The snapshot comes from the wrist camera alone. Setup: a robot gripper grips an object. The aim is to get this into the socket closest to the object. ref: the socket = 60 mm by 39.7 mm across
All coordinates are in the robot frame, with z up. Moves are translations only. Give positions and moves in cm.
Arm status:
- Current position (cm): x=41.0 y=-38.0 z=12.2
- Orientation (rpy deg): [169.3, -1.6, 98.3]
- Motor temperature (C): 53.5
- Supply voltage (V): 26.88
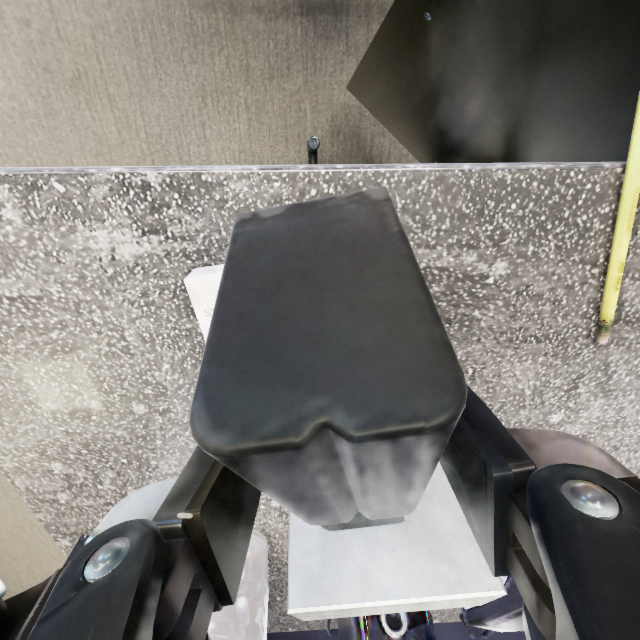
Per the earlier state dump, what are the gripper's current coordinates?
x=41.0 y=-38.0 z=12.2
